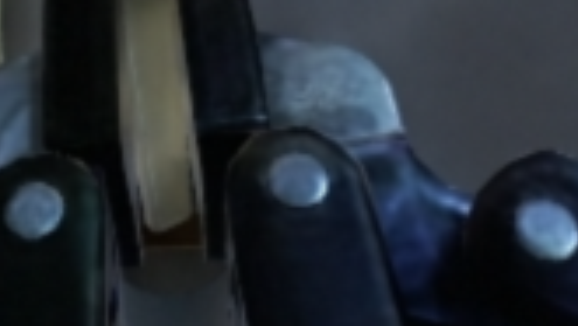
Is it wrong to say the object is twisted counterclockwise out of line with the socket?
No
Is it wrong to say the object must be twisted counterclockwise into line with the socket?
Yes
